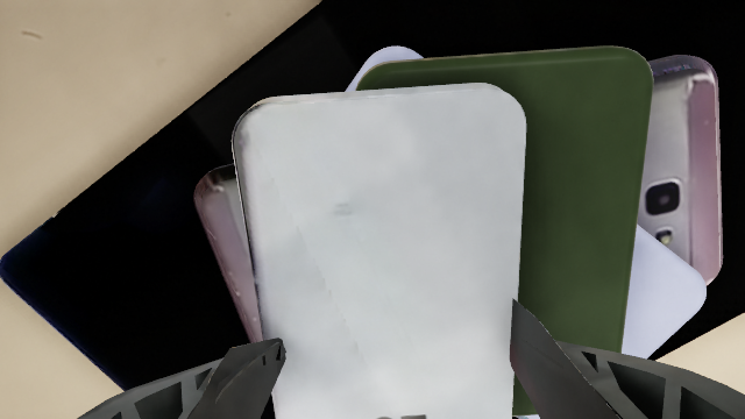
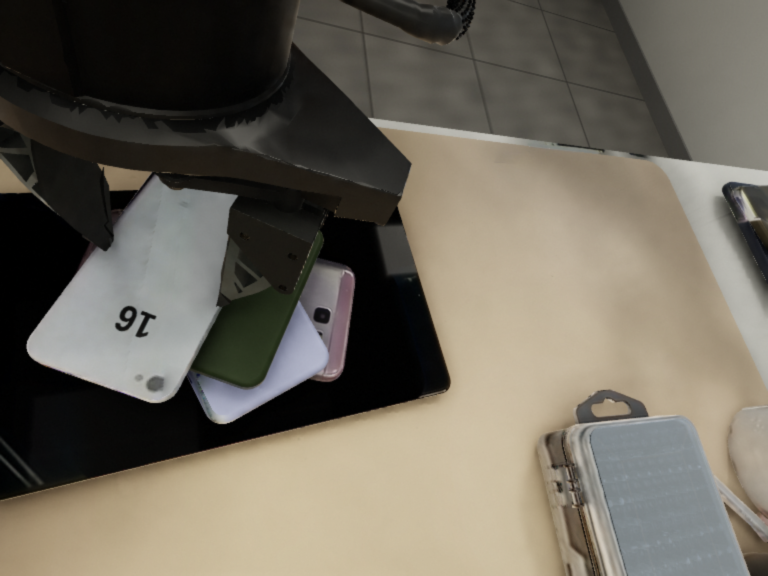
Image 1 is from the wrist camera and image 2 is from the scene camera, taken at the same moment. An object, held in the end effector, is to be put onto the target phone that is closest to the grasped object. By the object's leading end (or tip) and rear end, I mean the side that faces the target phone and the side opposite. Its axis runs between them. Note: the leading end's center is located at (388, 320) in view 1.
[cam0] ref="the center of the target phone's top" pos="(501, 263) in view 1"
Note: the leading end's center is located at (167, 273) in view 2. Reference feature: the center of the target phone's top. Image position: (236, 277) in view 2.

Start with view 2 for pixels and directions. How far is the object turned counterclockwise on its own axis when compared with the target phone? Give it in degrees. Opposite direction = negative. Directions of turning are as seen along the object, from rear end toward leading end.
0

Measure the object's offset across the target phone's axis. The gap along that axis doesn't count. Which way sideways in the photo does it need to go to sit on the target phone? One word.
right

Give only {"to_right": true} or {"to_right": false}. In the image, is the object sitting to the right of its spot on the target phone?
{"to_right": false}

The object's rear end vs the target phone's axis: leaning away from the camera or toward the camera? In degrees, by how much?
1 degree toward

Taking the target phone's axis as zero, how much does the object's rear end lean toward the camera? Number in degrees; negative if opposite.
1

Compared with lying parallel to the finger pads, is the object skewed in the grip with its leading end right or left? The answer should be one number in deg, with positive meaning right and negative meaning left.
0
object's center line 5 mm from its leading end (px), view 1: (389, 332)
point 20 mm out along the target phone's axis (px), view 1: (524, 306)
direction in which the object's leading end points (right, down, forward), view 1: [-0.02, -0.37, 0.93]
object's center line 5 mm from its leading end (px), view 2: (166, 268)
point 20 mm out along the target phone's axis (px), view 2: (236, 260)
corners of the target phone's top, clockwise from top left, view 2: (217, 182), (327, 230), (258, 390), (117, 339)
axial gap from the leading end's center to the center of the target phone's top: 3.0 mm
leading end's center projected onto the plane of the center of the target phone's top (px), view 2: (168, 275)
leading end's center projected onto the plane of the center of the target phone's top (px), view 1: (387, 313)
